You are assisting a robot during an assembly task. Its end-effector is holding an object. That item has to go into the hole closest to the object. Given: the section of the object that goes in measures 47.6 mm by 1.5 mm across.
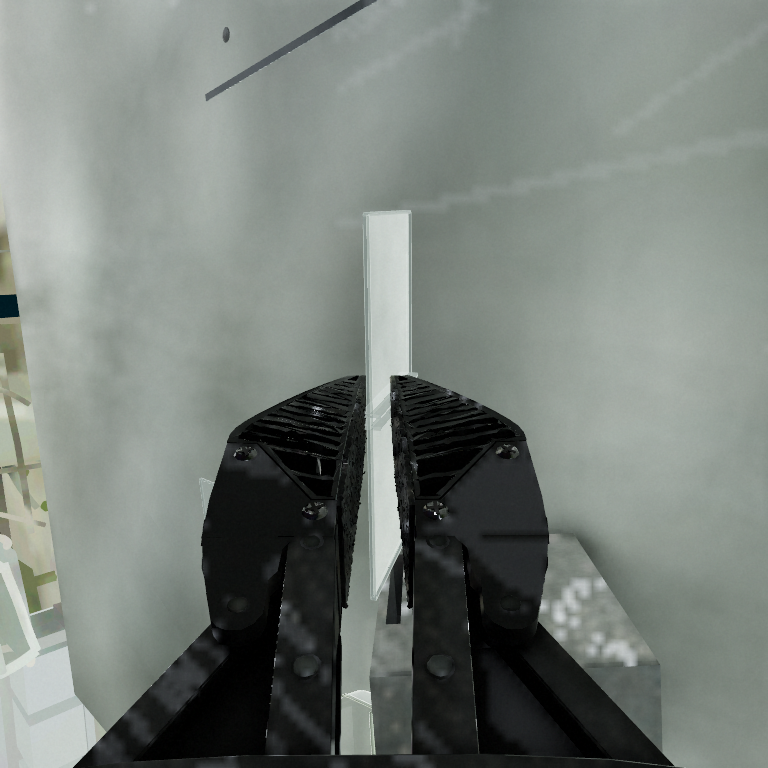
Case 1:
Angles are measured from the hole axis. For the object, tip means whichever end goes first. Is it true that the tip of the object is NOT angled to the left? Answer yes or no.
no
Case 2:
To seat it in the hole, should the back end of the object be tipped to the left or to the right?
left
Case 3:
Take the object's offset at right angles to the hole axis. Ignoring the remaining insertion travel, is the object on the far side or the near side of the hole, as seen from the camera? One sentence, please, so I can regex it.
It is on the far side.
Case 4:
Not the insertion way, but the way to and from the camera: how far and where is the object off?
5.1 mm too far from the camera
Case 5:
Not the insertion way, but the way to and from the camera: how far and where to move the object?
5.1 mm closer to the camera
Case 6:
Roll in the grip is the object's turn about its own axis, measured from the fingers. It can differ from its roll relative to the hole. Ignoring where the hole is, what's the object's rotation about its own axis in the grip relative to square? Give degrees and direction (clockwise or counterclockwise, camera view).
15° clockwise
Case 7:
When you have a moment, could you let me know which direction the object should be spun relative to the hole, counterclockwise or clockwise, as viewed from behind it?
Counterclockwise
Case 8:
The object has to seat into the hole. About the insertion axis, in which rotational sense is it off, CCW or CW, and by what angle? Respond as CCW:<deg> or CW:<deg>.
CW:12
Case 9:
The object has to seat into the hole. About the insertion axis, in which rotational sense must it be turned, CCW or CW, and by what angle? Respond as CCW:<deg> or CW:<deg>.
CCW:12
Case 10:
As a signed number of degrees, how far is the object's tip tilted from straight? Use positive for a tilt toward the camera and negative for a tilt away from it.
-8°
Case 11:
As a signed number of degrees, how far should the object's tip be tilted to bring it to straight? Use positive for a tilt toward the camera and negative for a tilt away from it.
+8°
